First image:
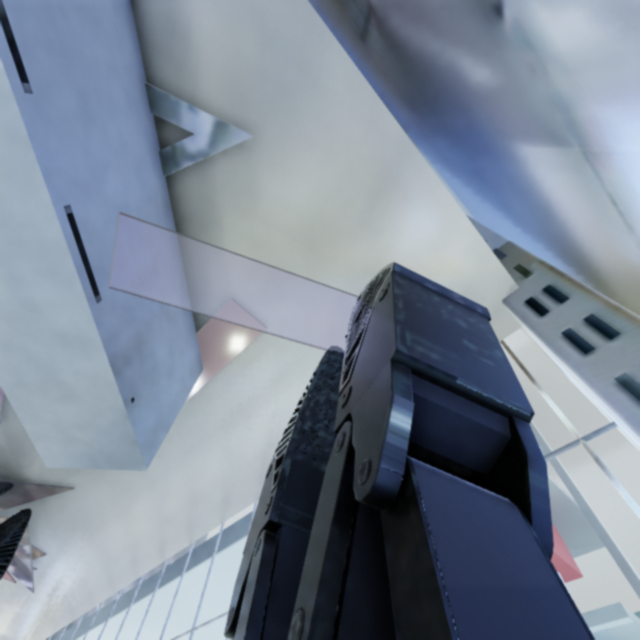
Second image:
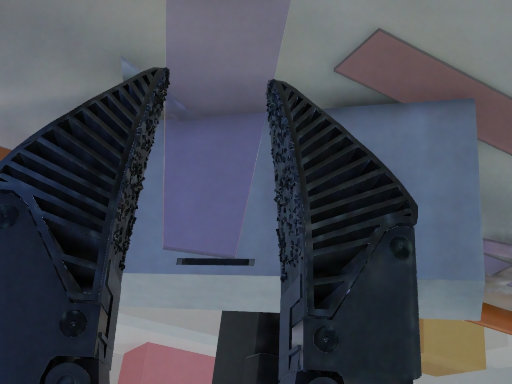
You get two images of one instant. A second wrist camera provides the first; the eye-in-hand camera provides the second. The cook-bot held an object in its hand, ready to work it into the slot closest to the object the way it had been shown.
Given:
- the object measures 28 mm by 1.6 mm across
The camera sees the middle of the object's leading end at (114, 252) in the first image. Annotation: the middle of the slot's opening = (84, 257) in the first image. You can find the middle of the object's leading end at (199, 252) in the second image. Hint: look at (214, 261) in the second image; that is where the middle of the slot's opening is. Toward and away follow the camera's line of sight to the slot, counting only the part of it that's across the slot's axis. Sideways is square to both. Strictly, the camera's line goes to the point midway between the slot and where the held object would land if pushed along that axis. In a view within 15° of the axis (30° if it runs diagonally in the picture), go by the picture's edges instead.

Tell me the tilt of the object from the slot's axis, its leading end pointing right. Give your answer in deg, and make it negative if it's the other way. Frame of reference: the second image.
-22
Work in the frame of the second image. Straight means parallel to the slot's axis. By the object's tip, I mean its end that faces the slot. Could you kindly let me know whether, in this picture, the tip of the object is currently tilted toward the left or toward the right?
The tip is tilted toward the left.
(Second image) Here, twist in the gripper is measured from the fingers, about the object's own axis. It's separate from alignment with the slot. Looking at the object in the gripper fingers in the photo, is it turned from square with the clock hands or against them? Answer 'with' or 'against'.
with
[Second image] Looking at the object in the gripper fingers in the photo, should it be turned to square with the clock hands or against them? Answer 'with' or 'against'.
against
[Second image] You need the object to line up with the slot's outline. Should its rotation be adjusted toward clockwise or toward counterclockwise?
It should be adjusted toward clockwise.
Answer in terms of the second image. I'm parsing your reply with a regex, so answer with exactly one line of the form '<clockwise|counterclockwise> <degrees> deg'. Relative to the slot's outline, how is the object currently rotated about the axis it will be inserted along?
counterclockwise 3 deg
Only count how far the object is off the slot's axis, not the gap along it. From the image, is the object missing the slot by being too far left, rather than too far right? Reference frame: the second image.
Yes
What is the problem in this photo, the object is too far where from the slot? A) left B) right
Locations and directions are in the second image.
A
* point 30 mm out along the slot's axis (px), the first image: (171, 258)
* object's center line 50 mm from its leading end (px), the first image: (258, 298)
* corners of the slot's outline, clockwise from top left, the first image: (66, 213), (72, 212), (99, 294), (95, 297)
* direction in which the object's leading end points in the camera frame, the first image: [-0.91, -0.29, -0.30]
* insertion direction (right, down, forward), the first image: [-1.00, -0.02, 0.03]
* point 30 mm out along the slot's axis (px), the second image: (186, 230)
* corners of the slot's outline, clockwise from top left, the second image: (182, 258), (249, 259), (248, 265), (181, 264)
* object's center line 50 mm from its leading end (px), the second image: (208, 175)
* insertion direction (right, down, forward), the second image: [0.29, 0.47, 0.84]
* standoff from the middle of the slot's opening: 11.4 mm
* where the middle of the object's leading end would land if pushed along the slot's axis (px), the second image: (209, 263)
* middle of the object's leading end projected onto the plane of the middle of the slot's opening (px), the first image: (80, 251)
